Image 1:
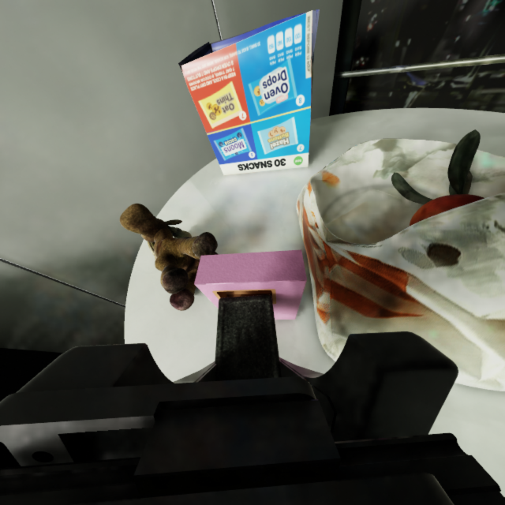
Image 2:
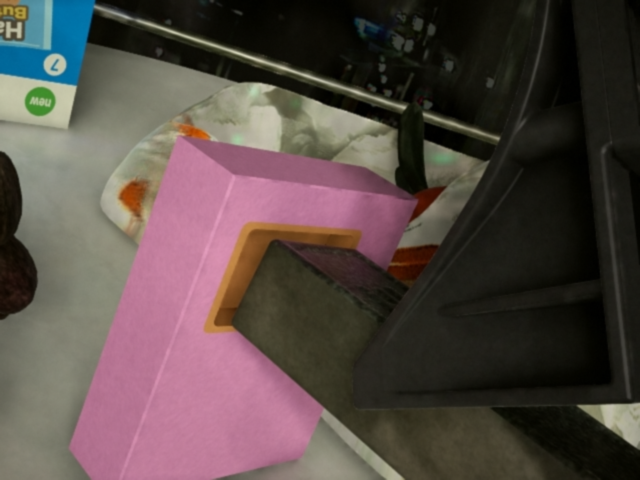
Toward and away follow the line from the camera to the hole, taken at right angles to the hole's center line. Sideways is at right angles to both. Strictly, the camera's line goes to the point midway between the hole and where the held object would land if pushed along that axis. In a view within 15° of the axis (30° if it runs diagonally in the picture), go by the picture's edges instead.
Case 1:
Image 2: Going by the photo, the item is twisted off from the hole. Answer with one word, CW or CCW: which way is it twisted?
CW
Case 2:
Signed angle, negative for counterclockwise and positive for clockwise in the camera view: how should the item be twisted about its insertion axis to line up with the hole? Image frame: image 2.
-5°
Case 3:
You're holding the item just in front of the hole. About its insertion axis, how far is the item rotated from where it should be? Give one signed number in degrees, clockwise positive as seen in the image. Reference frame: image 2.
+5°
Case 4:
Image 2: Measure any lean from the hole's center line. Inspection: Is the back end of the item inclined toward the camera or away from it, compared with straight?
The back end is inclined 4° away from the camera.
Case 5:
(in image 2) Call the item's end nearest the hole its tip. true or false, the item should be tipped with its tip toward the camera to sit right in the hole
false
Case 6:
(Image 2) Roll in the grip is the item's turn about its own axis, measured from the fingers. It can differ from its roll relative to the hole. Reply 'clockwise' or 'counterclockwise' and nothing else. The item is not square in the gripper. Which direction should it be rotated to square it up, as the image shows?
clockwise
